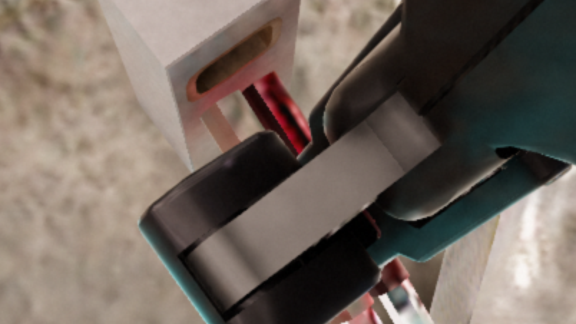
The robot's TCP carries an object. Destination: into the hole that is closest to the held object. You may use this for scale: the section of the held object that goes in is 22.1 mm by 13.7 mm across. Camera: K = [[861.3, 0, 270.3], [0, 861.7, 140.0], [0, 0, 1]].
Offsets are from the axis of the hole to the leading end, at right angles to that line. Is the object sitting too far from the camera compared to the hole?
Yes
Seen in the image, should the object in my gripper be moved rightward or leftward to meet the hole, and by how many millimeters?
Rightward, 4.7 mm
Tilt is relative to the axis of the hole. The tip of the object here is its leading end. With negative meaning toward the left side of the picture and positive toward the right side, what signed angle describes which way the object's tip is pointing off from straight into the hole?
+6°
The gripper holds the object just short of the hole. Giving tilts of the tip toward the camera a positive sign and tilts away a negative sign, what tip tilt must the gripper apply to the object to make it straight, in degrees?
-10°
